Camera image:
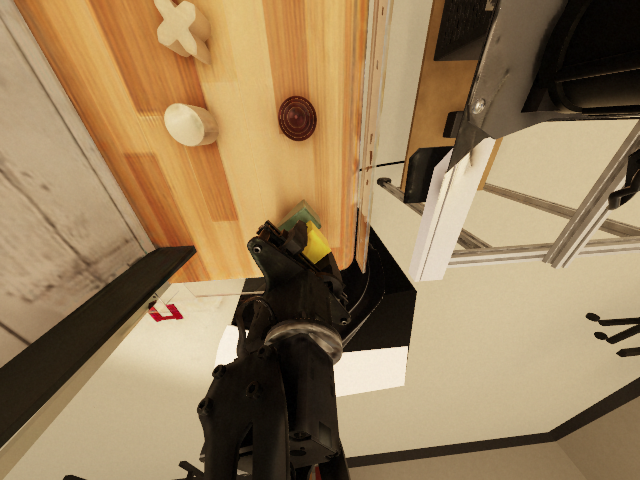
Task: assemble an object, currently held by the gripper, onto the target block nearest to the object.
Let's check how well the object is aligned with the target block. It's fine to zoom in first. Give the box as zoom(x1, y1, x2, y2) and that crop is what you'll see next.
zoom(200, 150, 350, 300)
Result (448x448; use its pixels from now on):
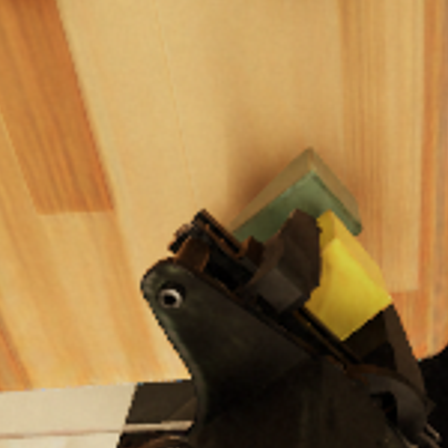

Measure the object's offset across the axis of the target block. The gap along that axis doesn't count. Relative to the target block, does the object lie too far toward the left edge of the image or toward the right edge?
It lies too far toward the right edge.

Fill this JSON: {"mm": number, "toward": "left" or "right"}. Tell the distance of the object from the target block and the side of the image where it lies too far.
{"mm": 18, "toward": "right"}

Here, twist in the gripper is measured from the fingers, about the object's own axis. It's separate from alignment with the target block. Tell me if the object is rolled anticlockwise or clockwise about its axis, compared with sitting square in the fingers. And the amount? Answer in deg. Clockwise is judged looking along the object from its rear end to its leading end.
Clockwise, 2°

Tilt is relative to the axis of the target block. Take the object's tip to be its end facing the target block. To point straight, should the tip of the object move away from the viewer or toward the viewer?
toward

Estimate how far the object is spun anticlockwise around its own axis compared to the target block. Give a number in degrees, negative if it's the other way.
-1

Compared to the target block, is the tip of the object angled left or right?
Left.

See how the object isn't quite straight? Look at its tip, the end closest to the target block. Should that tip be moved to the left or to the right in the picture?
Right

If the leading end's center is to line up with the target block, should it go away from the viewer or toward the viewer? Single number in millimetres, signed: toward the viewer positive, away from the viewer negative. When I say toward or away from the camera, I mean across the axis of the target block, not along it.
1
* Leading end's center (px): (323, 263)
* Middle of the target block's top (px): (272, 252)
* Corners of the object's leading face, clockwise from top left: (265, 259), (329, 207), (379, 266), (317, 314)
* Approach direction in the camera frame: [-0.08, -0.50, 0.86]
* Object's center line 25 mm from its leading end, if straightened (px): (325, 301)
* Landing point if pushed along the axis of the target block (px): (323, 258)
